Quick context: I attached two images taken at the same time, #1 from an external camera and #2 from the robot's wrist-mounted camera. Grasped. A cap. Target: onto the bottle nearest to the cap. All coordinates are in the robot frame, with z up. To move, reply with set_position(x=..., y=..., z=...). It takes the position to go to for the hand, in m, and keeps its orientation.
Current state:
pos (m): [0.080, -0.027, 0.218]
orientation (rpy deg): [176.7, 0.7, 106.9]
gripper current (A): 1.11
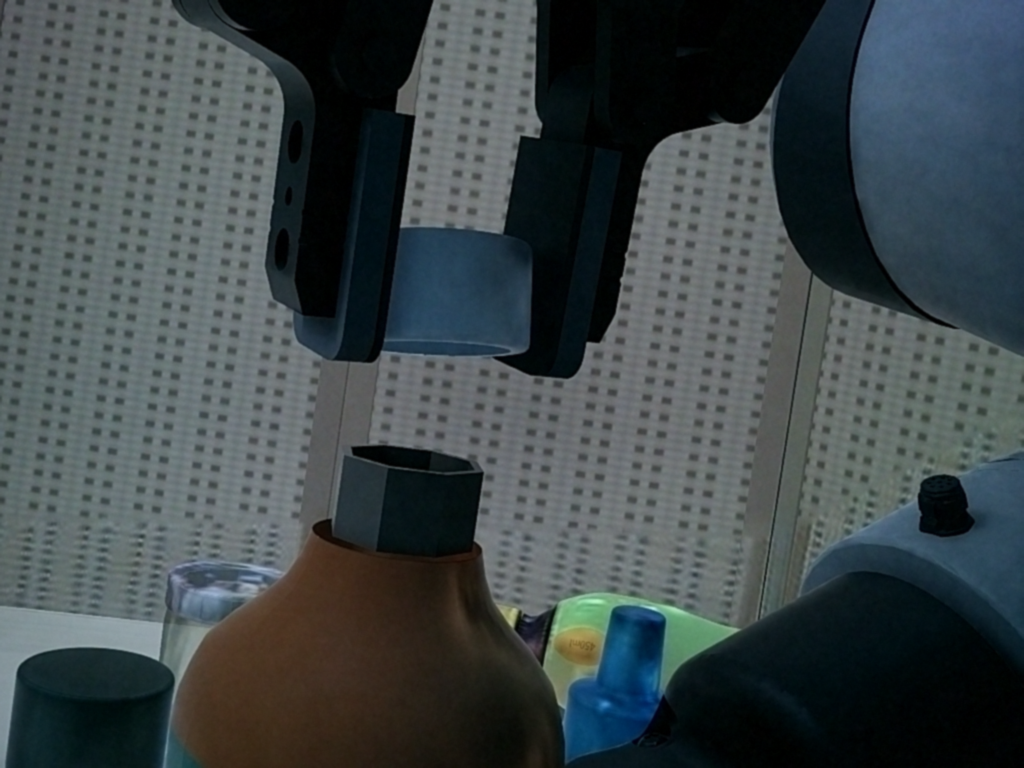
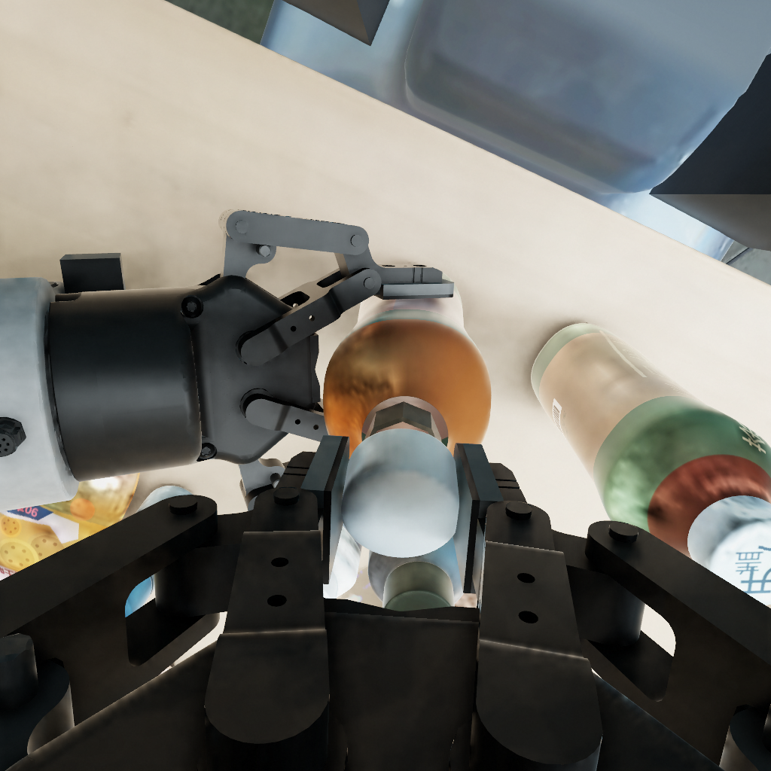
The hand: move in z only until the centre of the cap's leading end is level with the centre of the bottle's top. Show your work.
Now at [0.080, -0.027, 0.218]
Move by [0.000, 0.000, -0.019]
x: 0.080 + 0.000 = 0.080
y: -0.027 + 0.000 = -0.027
z: 0.218 - 0.019 = 0.199
So: set_position(x=0.080, y=-0.027, z=0.199)
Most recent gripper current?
1.11 A
